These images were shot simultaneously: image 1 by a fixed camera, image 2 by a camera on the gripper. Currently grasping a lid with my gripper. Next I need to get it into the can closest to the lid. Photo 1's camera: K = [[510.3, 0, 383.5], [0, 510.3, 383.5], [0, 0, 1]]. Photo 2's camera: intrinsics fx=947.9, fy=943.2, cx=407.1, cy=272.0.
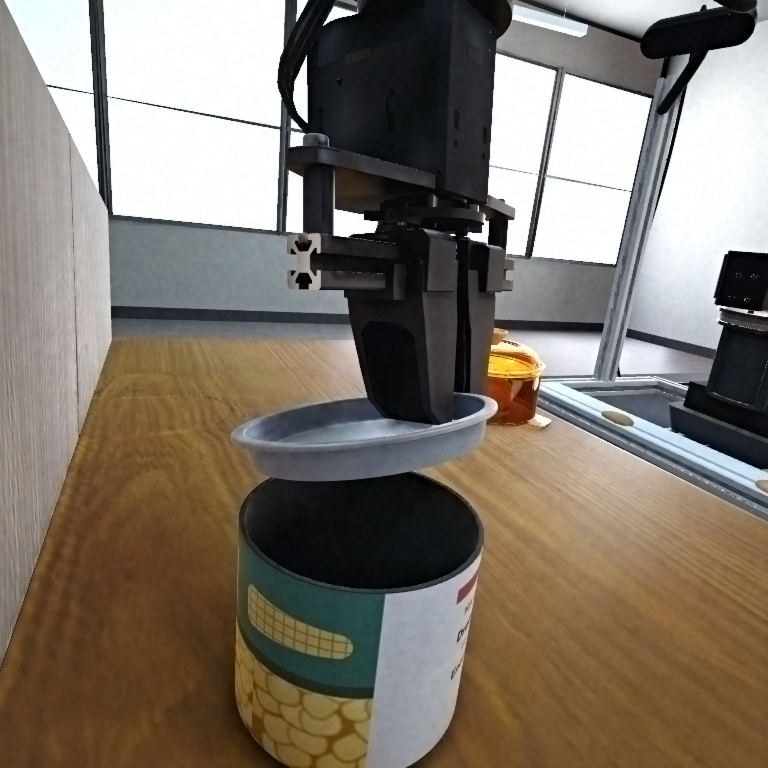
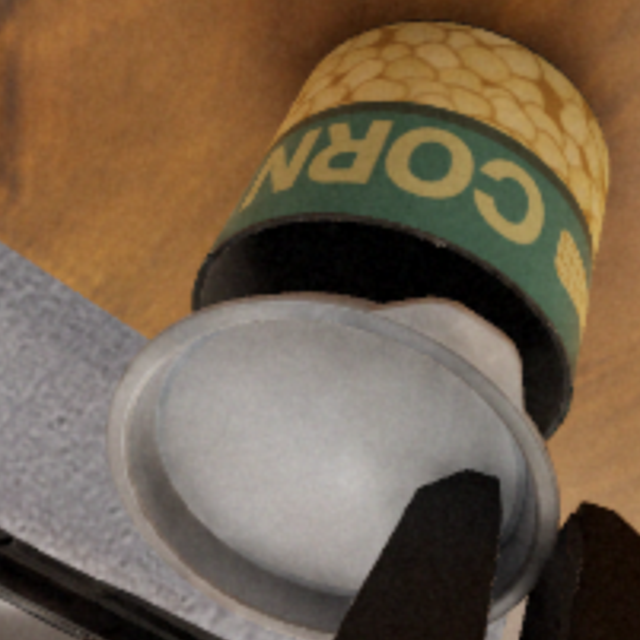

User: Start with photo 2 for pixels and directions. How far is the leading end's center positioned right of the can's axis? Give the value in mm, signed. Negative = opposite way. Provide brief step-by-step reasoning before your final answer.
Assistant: Leading end at (339, 456), can at (376, 360)
Gap along the axis ≈ 19.6 mm
Pushed straight in, it lands at (374, 359)
Its miss has a component of 2.0 px left
Scale that way ≈ 6.04 px/mm
Offset = 2.0 / 6.04 = 0.3 mm
Answer: -0.3
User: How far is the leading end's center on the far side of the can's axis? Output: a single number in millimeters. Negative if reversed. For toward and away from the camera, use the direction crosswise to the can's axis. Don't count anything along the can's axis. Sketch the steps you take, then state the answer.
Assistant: Photo 2: leading end at (339, 456), can at (376, 360)
Photo 1: leading end at (368, 445), can at (363, 512)
Let g be the gap along the axis, d the offset away from photo 2's camera, and s the offset to the right in photo 2
s ≈ -0.3 mm
In photo 2 it looks 15.6 mm out along the axis: 0.8 g + 0.6 d = 15.6
In photo 1 it looks 16.9 mm out along the axis: 0.86 g - 0.33 d + 0.38 s = 16.9
Solving: g = 19.7 mm, d = -0.3 mm
Answer: -0.3
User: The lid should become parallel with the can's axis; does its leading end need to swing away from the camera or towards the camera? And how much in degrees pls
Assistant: Towards, 15°
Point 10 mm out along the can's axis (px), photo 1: (366, 479)
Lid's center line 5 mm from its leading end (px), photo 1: (366, 426)
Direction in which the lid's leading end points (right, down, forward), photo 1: [0.11, 0.99, 0.11]
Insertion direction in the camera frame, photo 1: [-0.10, 0.96, 0.27]
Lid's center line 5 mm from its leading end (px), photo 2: (330, 479)
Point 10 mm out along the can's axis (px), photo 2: (359, 408)
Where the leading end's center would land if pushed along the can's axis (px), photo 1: (362, 512)
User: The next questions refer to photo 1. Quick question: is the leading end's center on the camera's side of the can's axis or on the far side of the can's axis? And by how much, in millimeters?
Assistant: Camera's side, 0.1 mm
